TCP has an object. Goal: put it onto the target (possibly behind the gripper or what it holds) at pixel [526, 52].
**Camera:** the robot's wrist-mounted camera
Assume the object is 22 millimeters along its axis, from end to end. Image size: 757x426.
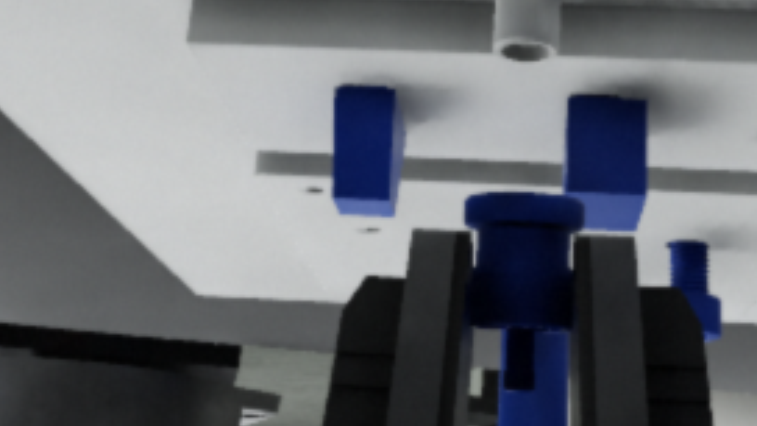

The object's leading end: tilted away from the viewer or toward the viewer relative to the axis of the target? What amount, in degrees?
toward, 8.7°
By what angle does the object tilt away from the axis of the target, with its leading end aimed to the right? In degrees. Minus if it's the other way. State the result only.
-0.6
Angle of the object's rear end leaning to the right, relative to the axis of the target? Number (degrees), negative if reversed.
0.6
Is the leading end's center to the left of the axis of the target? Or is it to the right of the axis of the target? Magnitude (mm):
right, 0.5 mm
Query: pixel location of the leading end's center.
[524, 199]
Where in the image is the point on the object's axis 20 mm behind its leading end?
[519, 370]
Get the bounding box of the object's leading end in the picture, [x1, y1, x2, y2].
[464, 191, 584, 207]
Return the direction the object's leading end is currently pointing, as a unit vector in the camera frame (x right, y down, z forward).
[0.04, -0.97, 0.25]
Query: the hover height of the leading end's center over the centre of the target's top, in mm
19.2 mm
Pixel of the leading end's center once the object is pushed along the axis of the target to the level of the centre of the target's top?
[530, 52]
